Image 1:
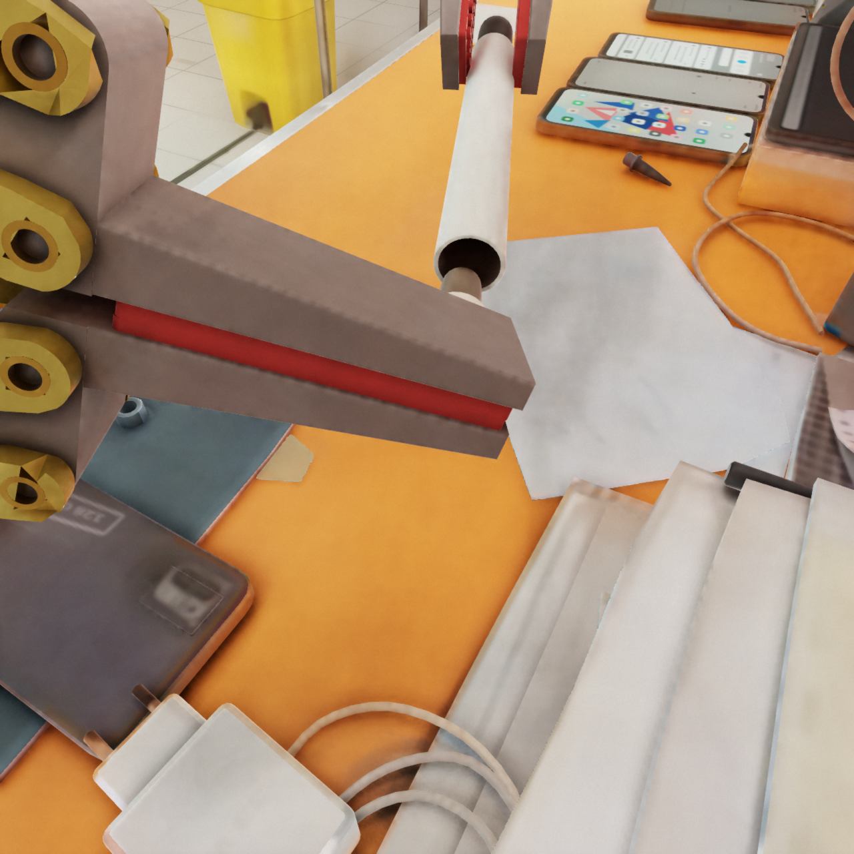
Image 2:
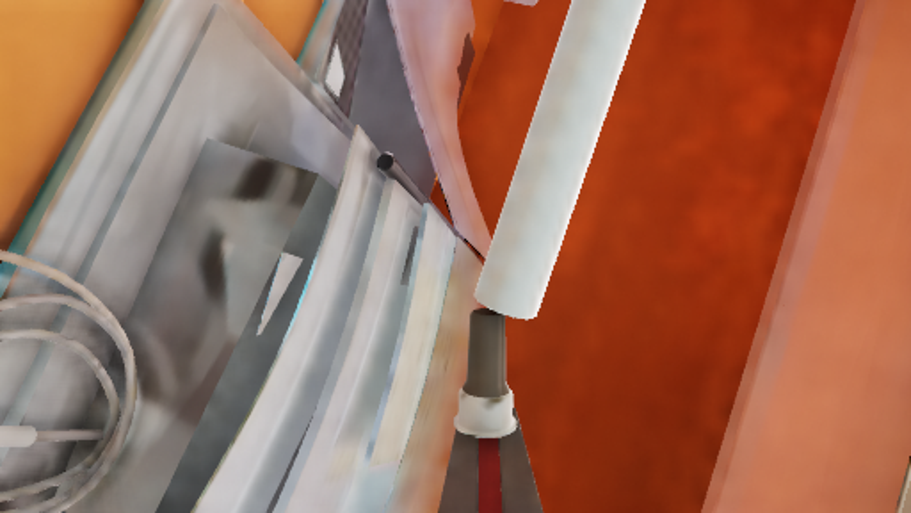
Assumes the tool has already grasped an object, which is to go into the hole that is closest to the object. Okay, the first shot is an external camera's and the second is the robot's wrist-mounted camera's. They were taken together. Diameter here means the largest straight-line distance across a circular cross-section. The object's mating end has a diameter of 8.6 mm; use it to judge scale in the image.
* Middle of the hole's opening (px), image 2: (505, 305)
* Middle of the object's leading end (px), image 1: (461, 285)

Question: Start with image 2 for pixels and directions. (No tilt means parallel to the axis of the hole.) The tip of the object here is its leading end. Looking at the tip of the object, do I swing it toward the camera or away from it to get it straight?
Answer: Toward

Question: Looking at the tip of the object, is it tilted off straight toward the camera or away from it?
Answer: Away
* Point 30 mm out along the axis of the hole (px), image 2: (467, 419)
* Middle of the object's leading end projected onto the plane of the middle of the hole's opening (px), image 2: (491, 301)

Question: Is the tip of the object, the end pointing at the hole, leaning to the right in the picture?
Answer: No

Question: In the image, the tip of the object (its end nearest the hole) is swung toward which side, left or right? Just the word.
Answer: left
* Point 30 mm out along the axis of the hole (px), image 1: (457, 367)
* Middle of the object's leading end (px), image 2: (487, 311)
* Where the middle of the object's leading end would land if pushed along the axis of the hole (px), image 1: (462, 277)
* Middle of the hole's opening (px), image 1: (469, 265)
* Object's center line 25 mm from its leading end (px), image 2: (485, 414)

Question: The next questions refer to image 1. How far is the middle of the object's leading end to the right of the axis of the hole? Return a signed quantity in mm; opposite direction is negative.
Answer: -1.1

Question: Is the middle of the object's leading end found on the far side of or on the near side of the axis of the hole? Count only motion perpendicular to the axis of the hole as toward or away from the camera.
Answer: Far side

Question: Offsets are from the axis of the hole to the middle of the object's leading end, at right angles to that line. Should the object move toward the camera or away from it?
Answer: toward
